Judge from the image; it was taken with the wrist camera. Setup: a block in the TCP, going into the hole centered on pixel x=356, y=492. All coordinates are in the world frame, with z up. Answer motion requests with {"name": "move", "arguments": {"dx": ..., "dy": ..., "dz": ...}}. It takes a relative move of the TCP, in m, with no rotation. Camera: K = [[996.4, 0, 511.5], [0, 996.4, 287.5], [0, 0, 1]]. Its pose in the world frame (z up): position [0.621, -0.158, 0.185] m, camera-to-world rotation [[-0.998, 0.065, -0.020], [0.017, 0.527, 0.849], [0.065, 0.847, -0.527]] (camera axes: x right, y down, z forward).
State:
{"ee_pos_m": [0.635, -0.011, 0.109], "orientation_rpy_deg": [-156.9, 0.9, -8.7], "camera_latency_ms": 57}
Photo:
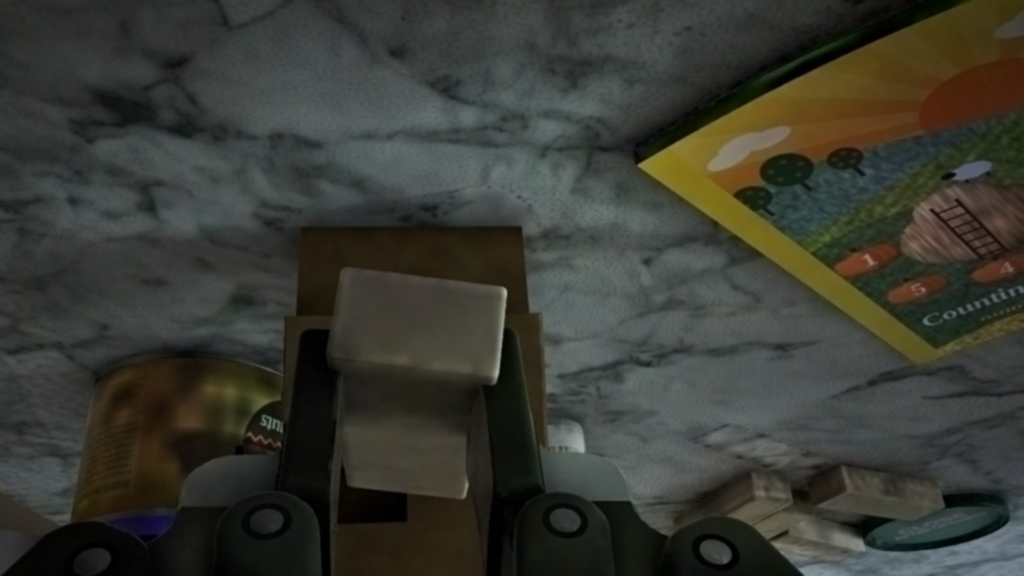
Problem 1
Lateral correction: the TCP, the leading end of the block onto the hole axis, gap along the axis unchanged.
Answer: {"name": "move", "arguments": {"dx": 0.014, "dy": 0.000, "dz": 0.004}}
